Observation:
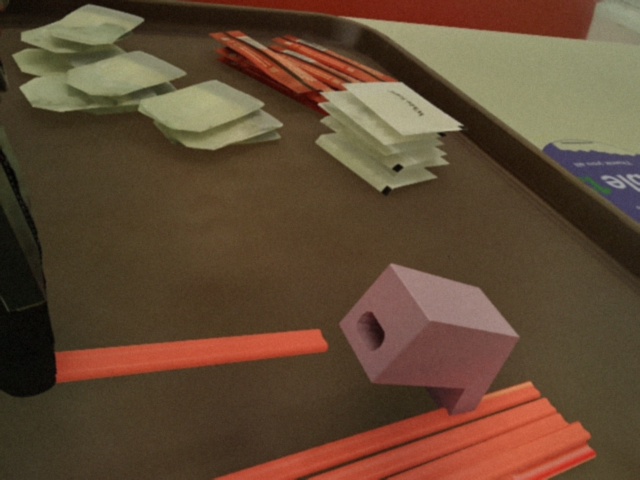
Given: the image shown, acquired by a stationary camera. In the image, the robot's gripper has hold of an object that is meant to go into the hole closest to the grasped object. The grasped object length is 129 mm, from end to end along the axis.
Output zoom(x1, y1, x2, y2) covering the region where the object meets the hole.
zoom(190, 260, 410, 480)
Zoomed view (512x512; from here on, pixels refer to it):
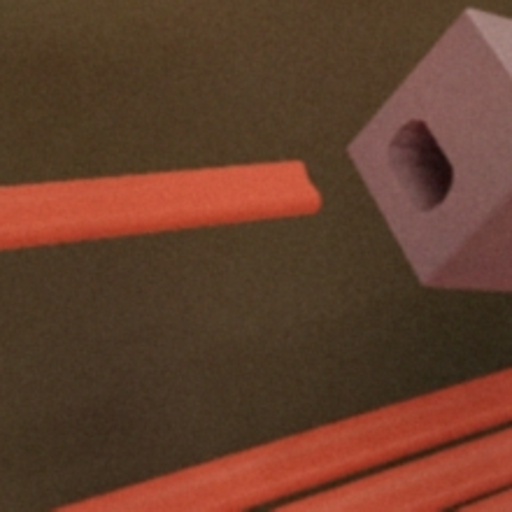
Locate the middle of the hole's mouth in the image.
[419, 165]
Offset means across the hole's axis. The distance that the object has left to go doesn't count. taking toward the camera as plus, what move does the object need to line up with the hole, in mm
+7.5 mm
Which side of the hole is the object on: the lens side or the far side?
the far side
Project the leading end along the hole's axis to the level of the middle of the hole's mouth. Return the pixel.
[367, 194]
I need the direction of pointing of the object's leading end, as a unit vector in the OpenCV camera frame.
[0.83, 0.02, 0.56]
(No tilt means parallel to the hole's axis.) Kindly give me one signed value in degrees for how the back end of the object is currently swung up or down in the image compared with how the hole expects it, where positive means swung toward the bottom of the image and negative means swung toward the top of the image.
+10.7°
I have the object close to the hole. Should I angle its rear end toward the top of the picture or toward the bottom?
Top
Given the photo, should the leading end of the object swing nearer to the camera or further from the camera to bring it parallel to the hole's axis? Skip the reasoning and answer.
further
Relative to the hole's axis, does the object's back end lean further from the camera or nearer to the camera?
further
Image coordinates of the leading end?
[306, 186]
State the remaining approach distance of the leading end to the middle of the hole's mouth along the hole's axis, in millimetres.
9.8 mm
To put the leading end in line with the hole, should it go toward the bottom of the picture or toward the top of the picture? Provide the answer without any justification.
up
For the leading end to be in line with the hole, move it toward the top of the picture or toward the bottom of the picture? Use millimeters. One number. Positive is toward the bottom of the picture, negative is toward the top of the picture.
-4.0
